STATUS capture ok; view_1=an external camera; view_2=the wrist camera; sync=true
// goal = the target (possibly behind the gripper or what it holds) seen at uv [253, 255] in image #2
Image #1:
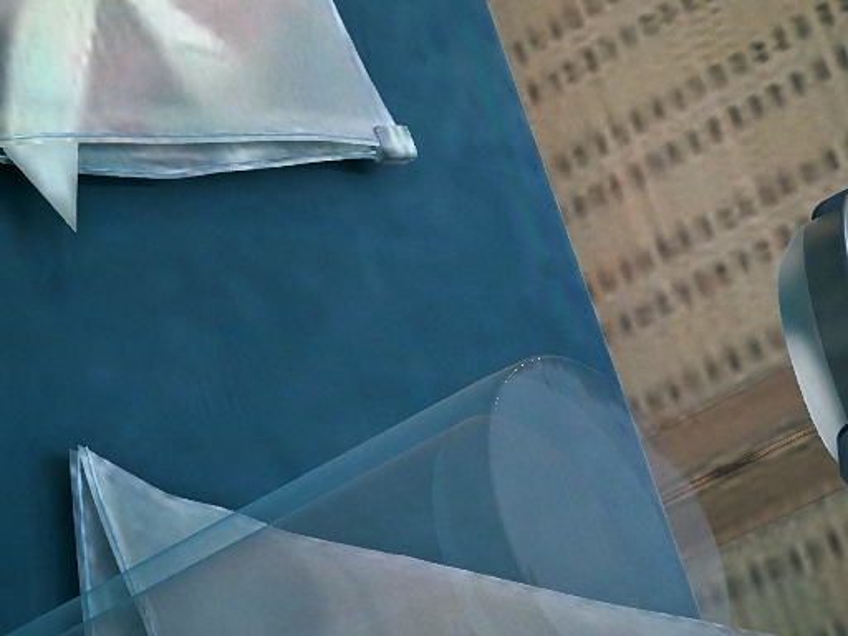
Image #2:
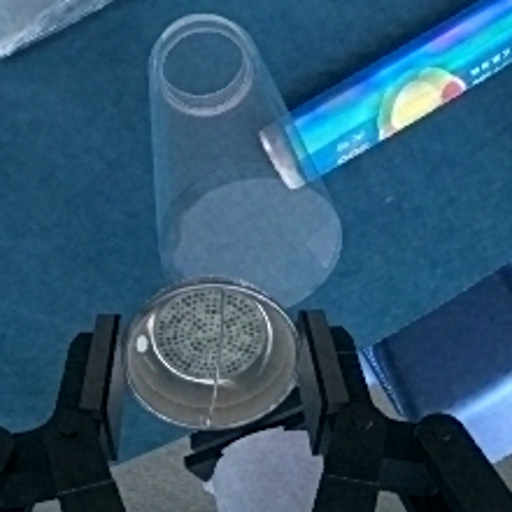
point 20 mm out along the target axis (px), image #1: (707, 484)
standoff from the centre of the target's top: 39.1 mm
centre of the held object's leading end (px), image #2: (210, 335)
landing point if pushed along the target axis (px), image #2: (197, 252)
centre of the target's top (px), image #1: (614, 529)

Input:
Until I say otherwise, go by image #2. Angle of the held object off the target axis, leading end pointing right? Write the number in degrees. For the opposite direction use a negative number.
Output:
1.4

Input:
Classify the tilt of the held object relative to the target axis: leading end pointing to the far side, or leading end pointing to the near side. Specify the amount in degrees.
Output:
16.7 degrees to the far side
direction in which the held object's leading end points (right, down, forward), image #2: [-0.03, -0.23, 0.97]

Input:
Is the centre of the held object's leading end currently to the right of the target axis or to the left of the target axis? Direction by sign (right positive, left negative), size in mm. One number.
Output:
-19.1

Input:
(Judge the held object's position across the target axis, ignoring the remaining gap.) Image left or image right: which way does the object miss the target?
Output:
Image left
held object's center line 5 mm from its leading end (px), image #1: (840, 356)
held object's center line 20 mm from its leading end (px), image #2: (212, 373)
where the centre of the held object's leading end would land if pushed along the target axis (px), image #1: (631, 454)

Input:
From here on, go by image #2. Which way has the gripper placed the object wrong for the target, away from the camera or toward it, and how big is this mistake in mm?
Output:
Toward the camera, 6.4 mm.

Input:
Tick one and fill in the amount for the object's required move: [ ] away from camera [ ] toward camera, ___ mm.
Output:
Away from camera, 6.4 mm
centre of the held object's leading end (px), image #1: (812, 364)
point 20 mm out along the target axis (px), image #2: (263, 293)
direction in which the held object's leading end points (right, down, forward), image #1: [-0.91, 0.29, 0.31]
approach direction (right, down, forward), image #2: [-0.11, -0.49, 0.86]

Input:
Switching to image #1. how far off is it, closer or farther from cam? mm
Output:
farther, 17.3 mm

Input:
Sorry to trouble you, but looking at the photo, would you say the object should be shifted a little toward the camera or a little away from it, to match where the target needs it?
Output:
toward
